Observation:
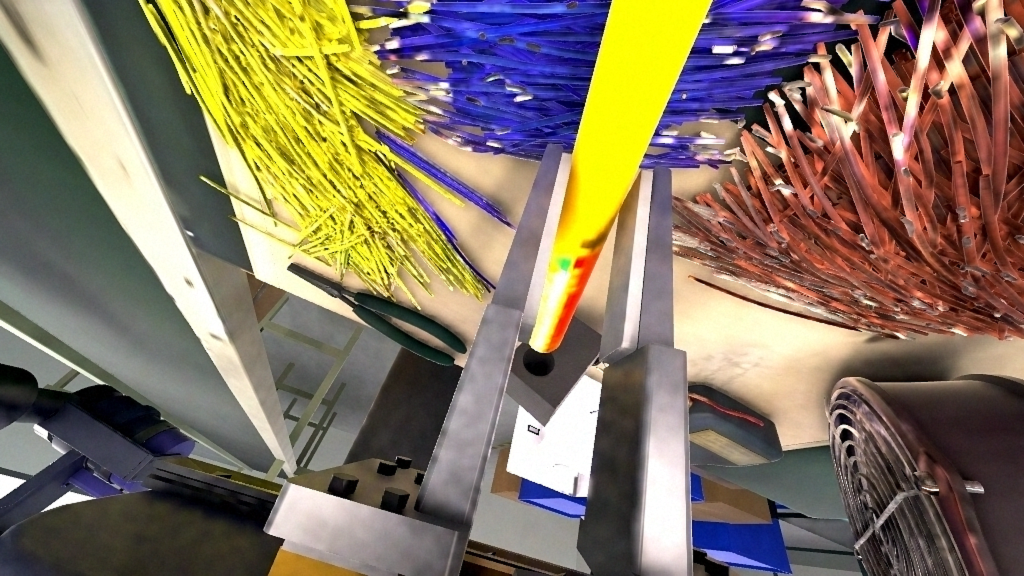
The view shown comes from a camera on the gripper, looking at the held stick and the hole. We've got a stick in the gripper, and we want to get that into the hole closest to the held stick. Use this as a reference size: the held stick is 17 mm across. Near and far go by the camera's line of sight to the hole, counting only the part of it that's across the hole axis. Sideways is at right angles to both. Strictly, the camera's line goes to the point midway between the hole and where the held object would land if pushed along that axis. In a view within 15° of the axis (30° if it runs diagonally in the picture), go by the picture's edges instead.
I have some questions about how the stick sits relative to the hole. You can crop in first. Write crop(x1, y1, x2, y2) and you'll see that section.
crop(470, 240, 650, 420)
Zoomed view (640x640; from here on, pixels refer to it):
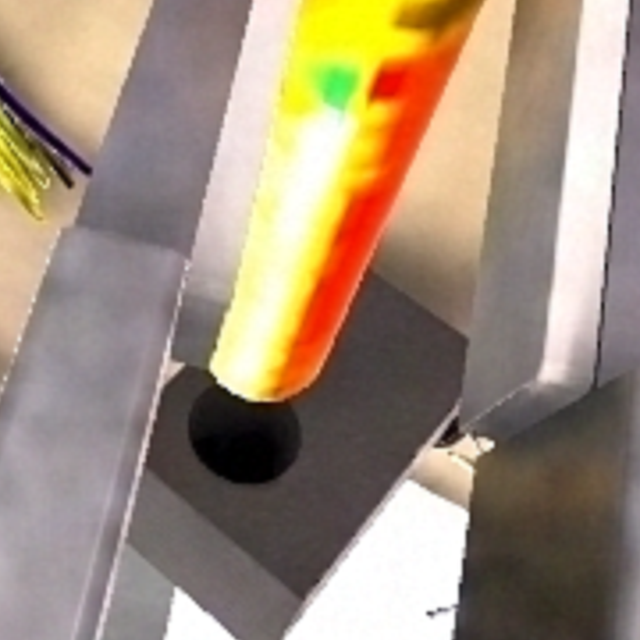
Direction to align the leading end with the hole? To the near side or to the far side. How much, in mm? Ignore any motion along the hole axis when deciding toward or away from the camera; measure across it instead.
5.7 mm to the far side
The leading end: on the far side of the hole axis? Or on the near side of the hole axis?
near side
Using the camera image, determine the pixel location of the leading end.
[259, 351]
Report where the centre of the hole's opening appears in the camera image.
[244, 430]
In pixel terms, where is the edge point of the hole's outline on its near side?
[226, 480]
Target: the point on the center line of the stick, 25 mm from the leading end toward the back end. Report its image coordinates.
[294, 248]
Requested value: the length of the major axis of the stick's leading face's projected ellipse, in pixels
119
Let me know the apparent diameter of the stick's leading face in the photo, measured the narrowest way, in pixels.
101
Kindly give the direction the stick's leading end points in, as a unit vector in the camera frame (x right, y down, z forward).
[-0.10, 0.61, 0.78]
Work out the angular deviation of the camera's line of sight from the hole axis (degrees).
28
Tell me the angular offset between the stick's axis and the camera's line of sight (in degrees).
31
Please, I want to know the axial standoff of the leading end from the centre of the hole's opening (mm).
33.0
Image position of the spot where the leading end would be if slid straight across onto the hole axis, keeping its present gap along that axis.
[283, 323]
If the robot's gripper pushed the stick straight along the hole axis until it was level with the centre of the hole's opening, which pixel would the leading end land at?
[222, 456]
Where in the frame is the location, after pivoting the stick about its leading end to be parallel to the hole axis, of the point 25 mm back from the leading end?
[295, 245]
